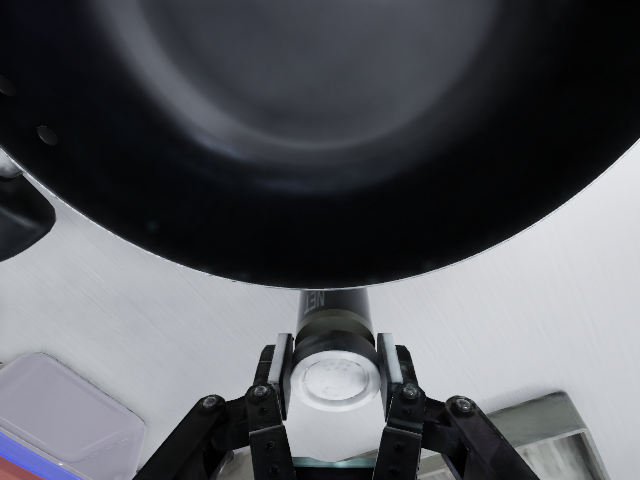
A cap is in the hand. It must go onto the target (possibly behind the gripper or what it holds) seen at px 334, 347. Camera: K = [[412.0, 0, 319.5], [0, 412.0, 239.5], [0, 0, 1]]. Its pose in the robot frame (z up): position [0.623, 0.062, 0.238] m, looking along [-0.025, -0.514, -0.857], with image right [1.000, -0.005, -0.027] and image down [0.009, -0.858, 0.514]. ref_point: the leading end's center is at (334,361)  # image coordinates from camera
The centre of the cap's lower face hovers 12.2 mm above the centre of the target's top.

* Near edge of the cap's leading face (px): (334,329)
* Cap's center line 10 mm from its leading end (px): (335,378)
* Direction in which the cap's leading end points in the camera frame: [0.01, -0.54, 0.84]
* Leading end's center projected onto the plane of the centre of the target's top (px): (334,342)
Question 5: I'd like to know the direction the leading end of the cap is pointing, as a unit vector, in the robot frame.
[-0.01, 0.03, -1.00]
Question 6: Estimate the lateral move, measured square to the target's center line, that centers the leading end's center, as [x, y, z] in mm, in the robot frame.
[0.1, -3.2, 0.0]
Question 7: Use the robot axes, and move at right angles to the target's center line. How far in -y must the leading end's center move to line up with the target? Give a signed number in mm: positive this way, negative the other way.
3.2
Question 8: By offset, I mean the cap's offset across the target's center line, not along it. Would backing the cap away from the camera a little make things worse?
No
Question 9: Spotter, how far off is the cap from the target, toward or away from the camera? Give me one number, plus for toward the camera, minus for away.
+3.2 mm
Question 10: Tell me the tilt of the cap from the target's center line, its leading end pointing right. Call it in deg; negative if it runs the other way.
-1
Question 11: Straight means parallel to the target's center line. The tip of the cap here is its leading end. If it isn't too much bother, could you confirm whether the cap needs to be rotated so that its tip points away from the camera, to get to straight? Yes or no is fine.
Yes
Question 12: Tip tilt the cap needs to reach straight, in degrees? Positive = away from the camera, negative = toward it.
+2°
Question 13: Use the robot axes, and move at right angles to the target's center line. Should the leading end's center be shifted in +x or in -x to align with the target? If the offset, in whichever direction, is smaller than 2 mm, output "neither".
neither
